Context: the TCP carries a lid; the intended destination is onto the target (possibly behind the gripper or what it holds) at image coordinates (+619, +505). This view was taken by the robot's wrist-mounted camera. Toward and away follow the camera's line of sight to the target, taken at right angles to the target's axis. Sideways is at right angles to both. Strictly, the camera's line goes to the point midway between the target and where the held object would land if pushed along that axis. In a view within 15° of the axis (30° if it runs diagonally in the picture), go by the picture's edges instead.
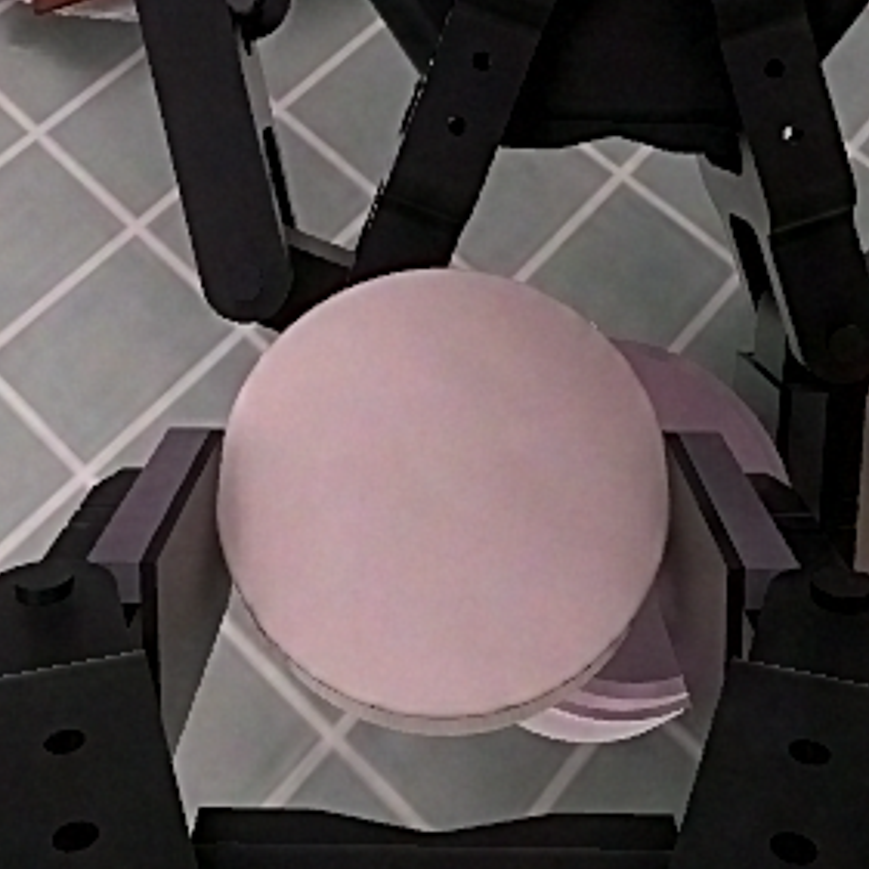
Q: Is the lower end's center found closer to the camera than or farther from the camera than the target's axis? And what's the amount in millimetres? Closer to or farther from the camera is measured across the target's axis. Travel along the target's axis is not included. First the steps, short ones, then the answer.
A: Lower end at [442, 499], target at [619, 505]
Gap along the axis ≈ 4.3 mm
Pushed straight on, it lands at [441, 508]
Its miss has a component of 85.9 px closer to the camera
Scale that way ≈ 7.81 px/mm
Offset = 85.9 / 7.81 = 11.0 mm
=> Closer, 11.0 mm
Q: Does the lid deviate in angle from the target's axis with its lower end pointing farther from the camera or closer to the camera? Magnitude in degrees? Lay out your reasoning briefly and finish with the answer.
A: Lower end at [442, 499]
10 mm back along its center line: [442, 472]
If it were straight, that would be at [447, 477]
The difference has a component of 2.2 px farther from the camera
At about 8.52 px/mm, that's 2.2 / 8.52 = 0.3 mm
Its top leans asin(0.3 / 10) = 2° that way, so its lower end points closer to the camera
=> Closer, 2 degrees
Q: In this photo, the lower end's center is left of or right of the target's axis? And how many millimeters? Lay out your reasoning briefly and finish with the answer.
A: Lower end at [442, 499], target at [619, 505]
Gap along the axis ≈ 4.3 mm
Pushed straight on, it lands at [441, 508]
Its miss has a component of 160.7 px left
Scale that way ≈ 8.08 px/mm
Offset = 160.7 / 8.08 = 19.9 mm
=> Left, 19.9 mm
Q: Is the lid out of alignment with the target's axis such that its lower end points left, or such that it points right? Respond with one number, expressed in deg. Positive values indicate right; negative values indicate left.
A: 5
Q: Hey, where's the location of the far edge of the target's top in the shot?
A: [682, 354]
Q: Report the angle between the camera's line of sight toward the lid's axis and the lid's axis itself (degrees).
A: 18 degrees
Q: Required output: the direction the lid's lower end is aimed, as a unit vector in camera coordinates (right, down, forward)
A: [0.03, 0.57, 0.82]
